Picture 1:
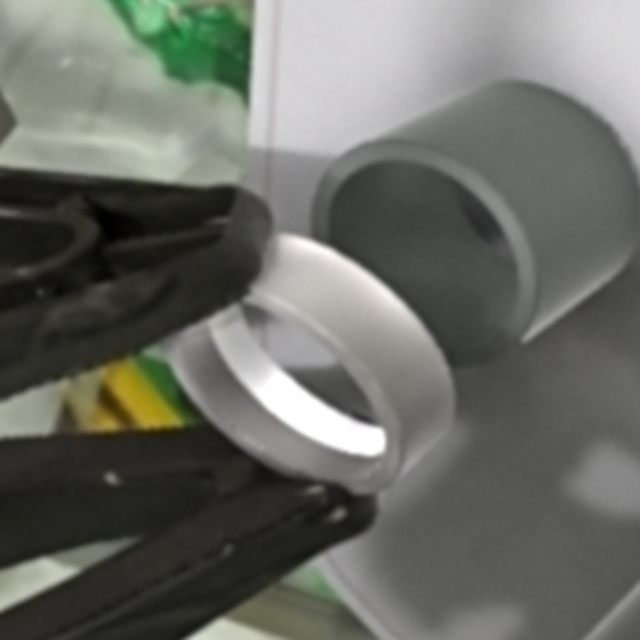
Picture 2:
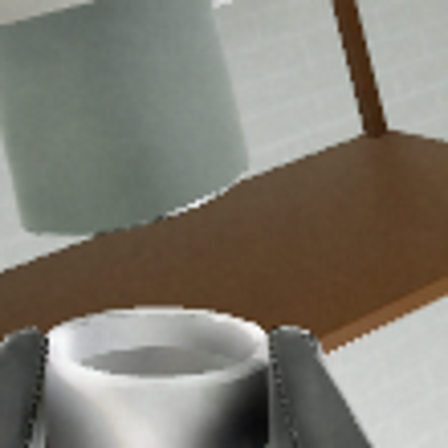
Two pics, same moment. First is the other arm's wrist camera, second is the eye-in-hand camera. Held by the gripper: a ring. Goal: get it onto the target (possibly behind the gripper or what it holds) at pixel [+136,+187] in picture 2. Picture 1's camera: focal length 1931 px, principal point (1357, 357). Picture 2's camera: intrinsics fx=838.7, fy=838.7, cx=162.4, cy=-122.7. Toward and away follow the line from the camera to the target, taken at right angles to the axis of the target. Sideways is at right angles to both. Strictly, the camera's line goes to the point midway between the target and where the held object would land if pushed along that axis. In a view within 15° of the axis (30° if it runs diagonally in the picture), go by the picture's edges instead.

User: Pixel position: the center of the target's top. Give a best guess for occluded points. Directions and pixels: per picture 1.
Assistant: (422, 258)

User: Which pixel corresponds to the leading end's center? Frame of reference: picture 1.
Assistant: (337, 341)

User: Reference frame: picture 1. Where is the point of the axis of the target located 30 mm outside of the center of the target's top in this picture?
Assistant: (222, 381)

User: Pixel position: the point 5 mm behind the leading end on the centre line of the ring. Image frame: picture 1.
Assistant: (301, 373)

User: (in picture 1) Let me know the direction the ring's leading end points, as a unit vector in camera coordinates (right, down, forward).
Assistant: [0.31, -0.61, 0.73]

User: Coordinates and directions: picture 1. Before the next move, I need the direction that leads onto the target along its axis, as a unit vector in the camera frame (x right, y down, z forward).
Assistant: [0.18, -0.42, 0.89]

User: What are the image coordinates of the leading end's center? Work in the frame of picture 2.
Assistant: (157, 340)

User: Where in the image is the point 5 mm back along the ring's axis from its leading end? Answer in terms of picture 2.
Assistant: (157, 390)

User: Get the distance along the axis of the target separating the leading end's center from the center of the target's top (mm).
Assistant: 17

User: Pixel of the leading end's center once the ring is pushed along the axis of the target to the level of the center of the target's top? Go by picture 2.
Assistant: (122, 185)

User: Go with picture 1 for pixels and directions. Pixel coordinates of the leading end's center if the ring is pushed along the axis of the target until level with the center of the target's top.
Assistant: (444, 273)

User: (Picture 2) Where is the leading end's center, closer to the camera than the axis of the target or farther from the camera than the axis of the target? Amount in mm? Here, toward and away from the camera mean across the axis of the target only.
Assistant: 2 mm farther

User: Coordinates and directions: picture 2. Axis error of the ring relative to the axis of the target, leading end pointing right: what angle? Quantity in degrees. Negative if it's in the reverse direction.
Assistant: 14

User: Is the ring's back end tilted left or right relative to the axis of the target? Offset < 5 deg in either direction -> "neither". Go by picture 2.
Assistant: Left

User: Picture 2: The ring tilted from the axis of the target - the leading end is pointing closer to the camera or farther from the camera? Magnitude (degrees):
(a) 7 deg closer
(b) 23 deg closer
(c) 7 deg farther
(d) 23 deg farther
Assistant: c

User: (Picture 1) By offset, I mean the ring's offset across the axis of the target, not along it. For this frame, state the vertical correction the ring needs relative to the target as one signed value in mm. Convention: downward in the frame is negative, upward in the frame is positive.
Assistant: +3 mm
